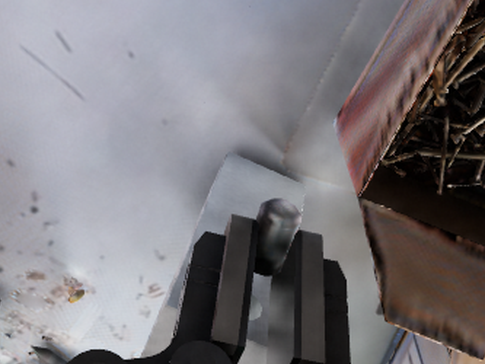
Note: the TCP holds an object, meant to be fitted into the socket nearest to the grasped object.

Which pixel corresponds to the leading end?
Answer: [262, 261]

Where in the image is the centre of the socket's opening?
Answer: [240, 302]

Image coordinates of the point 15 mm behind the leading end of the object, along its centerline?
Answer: [280, 215]

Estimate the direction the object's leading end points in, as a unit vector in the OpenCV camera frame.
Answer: [-0.24, 0.76, 0.60]

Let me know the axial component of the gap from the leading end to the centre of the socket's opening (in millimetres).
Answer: 16.8 mm

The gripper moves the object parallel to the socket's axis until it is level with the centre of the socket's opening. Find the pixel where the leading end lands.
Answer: [237, 309]

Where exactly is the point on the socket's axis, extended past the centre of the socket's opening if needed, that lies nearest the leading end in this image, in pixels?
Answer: [265, 255]

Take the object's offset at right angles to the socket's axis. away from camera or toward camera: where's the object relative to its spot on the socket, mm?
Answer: toward camera, 2.8 mm

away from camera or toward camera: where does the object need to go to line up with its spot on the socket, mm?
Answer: away from camera, 2.8 mm

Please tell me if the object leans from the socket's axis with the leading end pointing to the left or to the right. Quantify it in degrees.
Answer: Right, 6.1°

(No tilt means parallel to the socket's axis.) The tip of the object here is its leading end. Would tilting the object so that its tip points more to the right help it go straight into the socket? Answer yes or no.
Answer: no

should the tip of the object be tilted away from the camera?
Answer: no
